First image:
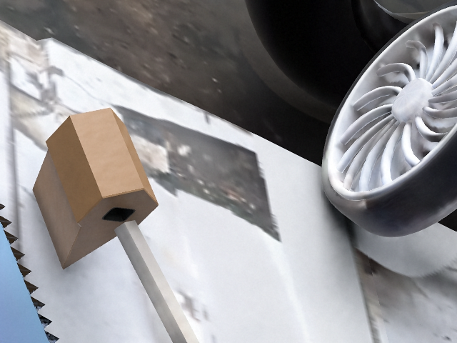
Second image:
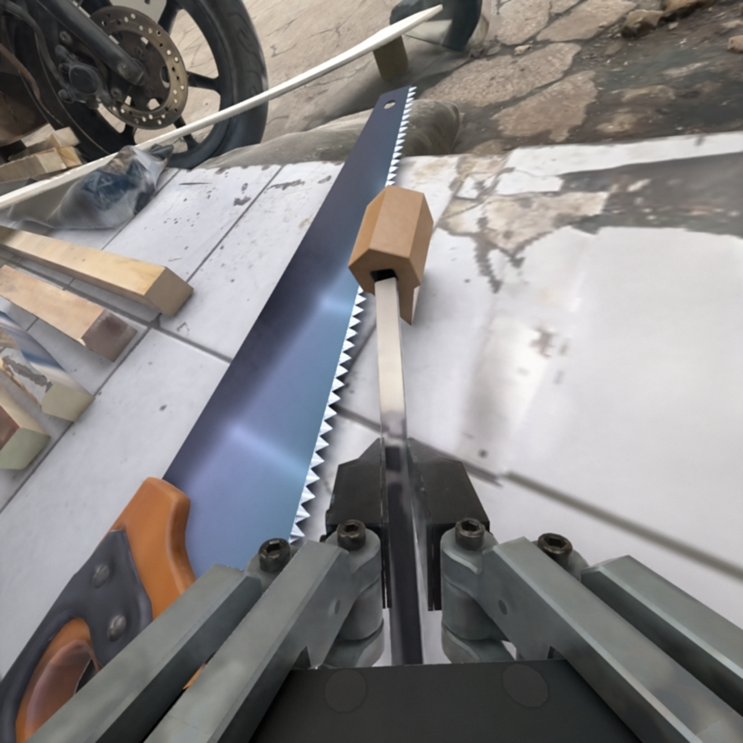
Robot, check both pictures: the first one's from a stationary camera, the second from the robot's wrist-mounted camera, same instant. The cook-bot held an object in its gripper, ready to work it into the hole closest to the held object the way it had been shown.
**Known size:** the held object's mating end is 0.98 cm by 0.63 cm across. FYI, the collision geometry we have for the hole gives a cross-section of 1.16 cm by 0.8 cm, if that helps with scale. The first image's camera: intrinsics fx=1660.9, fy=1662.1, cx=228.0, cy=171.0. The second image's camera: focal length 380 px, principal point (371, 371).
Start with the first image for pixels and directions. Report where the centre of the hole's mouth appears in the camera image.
(118, 214)
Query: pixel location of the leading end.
(124, 224)
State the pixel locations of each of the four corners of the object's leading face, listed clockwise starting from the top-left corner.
(111, 228), (123, 220), (136, 219), (124, 228)
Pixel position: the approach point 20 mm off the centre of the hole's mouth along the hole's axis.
(135, 256)
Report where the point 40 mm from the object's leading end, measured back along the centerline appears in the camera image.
(170, 312)
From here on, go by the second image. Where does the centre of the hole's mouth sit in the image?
(384, 276)
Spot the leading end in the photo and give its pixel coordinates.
(386, 283)
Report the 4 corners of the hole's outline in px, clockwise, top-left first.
(369, 271), (392, 268), (398, 280), (376, 283)
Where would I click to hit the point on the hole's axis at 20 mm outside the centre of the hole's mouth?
(374, 311)
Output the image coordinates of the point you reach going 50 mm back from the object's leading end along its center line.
(392, 383)
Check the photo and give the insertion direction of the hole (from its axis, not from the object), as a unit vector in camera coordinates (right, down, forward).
[0.22, -0.87, 0.44]
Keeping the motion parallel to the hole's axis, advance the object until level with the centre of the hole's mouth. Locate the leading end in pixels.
(387, 276)
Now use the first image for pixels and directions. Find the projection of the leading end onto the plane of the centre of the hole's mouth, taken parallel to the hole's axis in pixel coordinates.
(120, 215)
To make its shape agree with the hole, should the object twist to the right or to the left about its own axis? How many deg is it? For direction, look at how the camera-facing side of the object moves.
Left, 11°
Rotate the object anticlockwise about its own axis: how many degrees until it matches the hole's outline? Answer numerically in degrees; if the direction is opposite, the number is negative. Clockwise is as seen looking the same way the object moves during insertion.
+11
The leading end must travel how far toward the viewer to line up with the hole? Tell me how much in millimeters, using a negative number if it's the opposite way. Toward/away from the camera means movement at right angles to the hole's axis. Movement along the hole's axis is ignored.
+1.6
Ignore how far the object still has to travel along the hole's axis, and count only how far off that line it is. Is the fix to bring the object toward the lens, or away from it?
Toward the lens, 1.6 mm.
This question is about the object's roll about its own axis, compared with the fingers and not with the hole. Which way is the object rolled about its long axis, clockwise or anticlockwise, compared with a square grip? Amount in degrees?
Anticlockwise, 10°
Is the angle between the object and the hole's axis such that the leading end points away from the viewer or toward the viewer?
Toward
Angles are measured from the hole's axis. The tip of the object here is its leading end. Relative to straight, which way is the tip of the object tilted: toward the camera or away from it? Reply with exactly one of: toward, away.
toward
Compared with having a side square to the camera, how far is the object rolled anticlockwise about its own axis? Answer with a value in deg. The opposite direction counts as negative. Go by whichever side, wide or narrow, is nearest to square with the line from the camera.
+28
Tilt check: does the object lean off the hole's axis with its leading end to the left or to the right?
Left
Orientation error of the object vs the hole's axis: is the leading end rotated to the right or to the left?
Left
